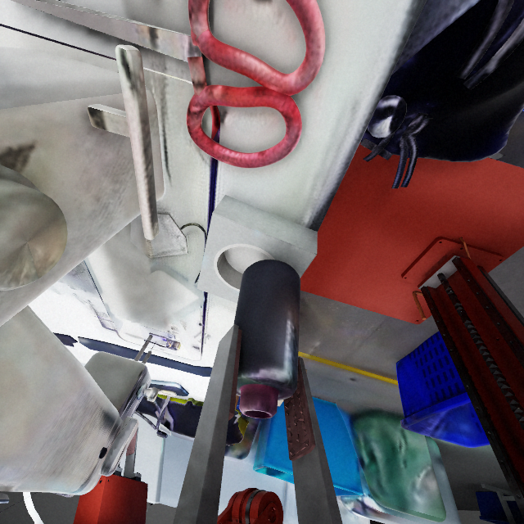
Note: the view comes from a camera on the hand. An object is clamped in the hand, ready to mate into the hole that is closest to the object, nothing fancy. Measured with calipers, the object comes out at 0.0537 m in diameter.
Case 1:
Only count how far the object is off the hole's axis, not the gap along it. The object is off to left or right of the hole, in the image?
Right
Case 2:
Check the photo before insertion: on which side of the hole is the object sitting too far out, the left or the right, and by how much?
The right, 24.3 mm
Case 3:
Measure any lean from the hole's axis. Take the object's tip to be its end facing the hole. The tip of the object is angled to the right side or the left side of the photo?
It is angled to the left side.
